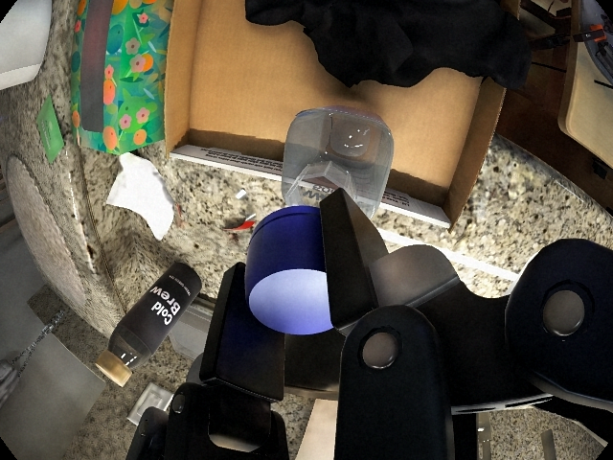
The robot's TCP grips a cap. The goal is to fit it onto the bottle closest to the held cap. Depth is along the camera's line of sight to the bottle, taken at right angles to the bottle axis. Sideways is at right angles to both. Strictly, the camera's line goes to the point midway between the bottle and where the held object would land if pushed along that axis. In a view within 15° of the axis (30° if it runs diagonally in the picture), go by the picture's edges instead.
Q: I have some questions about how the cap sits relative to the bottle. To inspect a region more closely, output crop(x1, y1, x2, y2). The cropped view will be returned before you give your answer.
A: crop(190, 120, 420, 350)
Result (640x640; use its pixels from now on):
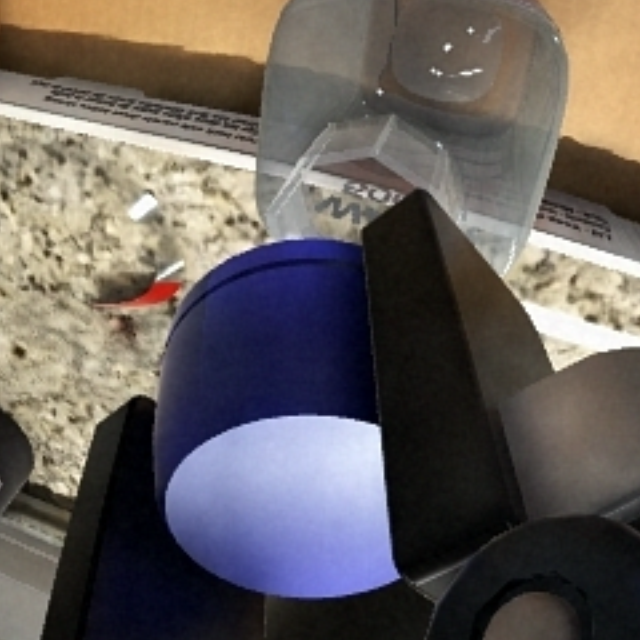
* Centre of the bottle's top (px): [357, 237]
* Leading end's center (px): [311, 363]
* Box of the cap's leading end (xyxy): [168, 233, 455, 463]
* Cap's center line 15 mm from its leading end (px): [309, 466]
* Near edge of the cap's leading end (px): [365, 241]
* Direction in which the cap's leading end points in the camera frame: [-0.01, -0.57, 0.82]
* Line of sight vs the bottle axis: 27 deg
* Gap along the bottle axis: 25 mm
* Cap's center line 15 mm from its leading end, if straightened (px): [272, 454]
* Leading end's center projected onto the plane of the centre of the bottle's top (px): [355, 261]
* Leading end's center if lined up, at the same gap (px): [313, 334]

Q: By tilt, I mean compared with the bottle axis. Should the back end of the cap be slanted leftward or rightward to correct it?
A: It should be slanted leftward.

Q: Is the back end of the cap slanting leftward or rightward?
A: It slants rightward.

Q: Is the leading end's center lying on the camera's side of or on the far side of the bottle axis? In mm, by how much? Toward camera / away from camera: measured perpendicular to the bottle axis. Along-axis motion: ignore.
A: 4 mm to the far side

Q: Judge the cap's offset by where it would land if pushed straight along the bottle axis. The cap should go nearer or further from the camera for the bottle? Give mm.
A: Nearer, 4 mm.
